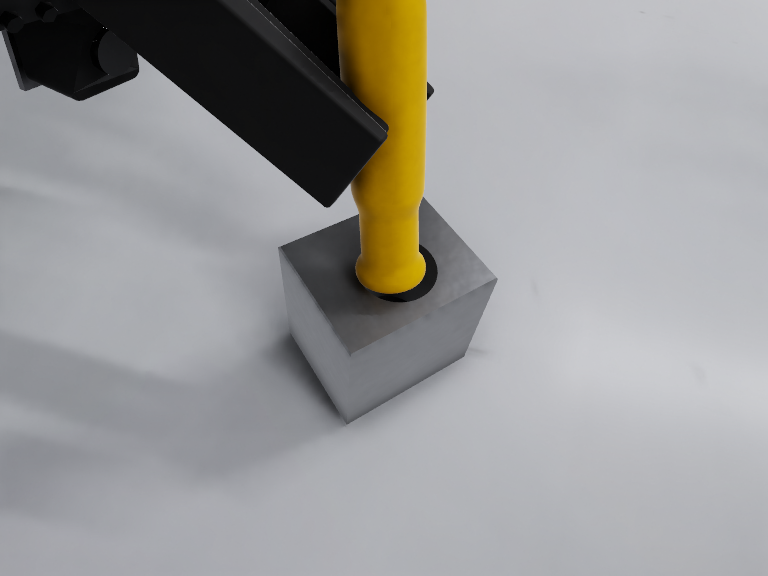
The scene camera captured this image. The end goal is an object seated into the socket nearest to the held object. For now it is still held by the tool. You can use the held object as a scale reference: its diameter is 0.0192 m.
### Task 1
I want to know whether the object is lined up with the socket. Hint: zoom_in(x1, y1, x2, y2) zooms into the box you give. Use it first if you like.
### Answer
zoom_in(180, 0, 620, 440)
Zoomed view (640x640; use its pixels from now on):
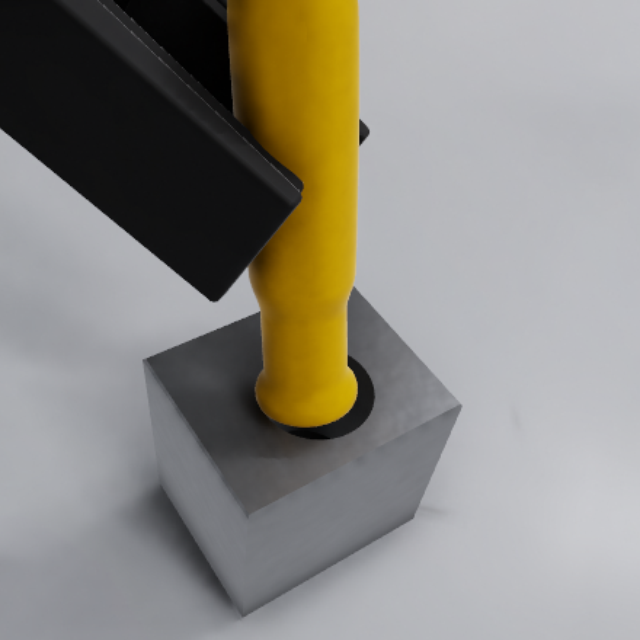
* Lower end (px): (306, 397)
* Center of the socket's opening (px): (315, 390)
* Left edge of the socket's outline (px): (257, 381)
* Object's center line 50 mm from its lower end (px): (296, 133)
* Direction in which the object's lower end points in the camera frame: [0.04, 0.76, 0.65]
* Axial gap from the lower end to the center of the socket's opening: 2.4 mm
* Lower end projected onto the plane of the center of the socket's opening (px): (305, 405)
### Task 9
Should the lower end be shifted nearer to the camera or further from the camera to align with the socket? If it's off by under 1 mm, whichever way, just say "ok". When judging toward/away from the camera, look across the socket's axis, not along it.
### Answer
Further
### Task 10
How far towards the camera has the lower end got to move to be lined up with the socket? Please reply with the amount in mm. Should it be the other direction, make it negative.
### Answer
-4.0
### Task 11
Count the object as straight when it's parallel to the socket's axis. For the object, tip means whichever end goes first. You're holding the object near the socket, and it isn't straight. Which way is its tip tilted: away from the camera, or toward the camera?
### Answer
toward
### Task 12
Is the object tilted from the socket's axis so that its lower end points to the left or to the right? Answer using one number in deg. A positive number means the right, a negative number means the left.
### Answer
8
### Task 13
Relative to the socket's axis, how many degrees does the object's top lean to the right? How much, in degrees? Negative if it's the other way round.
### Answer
-8
